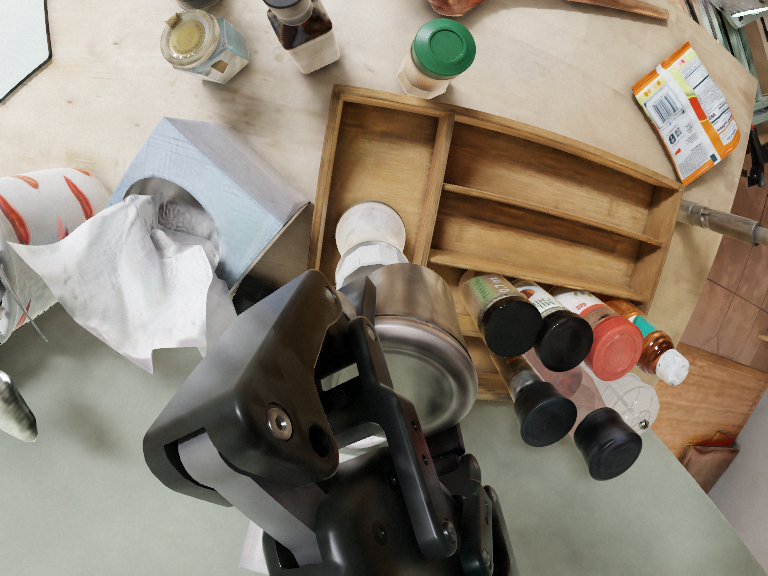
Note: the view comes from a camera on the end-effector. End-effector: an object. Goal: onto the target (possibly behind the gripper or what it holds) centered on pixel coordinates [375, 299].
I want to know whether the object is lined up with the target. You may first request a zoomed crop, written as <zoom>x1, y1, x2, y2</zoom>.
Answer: <zoom>260, 200, 490, 430</zoom>
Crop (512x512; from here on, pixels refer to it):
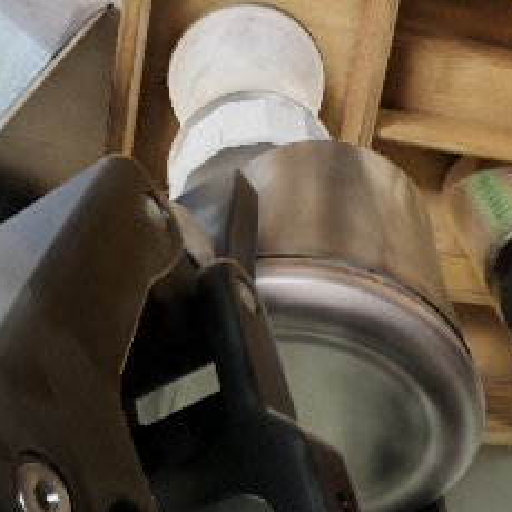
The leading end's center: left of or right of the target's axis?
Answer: right
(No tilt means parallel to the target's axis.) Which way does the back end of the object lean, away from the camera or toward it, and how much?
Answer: Away from the camera, 11 degrees.
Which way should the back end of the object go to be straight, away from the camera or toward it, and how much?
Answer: Toward the camera, 11 degrees.
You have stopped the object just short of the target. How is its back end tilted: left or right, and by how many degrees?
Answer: Left, 12°
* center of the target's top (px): (256, 222)
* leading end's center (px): (324, 232)
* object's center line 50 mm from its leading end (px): (302, 389)
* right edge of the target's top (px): (345, 207)
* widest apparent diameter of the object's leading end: 213 px
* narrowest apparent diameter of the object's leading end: 175 px
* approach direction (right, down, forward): [-0.05, -0.33, 0.94]
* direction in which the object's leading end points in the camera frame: [0.12, -0.53, 0.84]
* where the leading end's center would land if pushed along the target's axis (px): (319, 214)
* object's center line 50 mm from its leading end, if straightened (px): (353, 340)
